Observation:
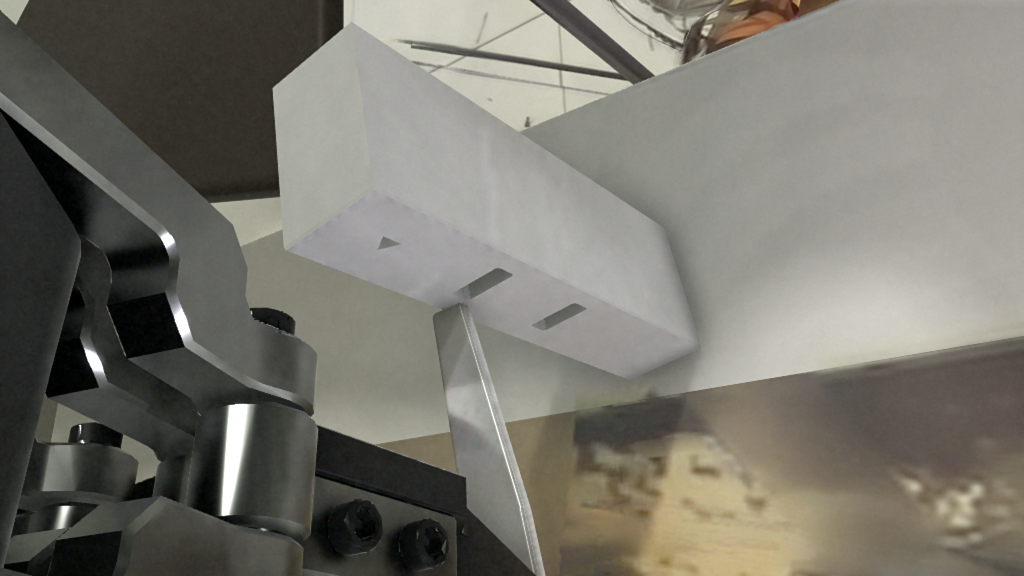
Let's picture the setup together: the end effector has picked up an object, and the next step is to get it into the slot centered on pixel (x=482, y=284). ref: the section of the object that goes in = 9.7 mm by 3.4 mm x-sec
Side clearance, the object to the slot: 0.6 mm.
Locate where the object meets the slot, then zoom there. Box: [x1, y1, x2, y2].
[290, 220, 570, 500]
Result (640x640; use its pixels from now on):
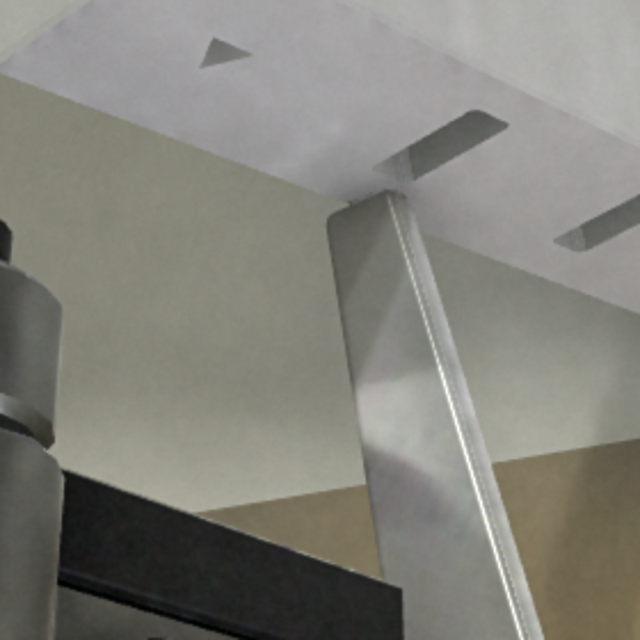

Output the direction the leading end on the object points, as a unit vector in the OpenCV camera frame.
[-0.22, -0.83, 0.51]

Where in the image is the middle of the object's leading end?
(366, 205)

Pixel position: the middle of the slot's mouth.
(440, 147)

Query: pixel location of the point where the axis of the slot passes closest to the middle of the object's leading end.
(440, 147)

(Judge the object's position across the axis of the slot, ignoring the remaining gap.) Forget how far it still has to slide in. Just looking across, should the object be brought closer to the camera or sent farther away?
closer

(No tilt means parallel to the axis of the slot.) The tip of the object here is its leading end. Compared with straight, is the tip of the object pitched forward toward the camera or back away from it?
The tip is pitched back away from the camera.

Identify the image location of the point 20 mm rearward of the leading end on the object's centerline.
(416, 430)

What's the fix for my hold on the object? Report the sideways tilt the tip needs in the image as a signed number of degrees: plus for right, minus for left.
2°

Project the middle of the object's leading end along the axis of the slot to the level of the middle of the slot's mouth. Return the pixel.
(366, 205)

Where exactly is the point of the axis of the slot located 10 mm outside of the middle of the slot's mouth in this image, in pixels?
(462, 262)

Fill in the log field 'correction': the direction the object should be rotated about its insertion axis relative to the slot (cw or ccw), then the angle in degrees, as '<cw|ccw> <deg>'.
ccw 11
